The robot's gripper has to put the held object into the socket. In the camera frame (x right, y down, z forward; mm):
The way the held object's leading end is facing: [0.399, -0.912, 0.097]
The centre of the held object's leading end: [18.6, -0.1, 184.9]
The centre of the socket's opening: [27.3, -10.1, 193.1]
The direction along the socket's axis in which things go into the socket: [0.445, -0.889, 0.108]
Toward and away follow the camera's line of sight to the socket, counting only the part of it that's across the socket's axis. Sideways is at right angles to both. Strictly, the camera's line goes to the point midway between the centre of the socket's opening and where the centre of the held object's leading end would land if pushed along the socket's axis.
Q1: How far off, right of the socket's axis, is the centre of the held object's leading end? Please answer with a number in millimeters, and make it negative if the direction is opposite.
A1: -2.6
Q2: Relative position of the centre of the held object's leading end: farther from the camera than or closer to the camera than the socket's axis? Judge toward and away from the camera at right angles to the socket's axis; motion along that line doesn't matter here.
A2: Closer
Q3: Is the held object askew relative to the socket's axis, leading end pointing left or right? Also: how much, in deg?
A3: Left, 3 degrees
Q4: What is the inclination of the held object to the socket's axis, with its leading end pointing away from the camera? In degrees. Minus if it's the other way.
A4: -1
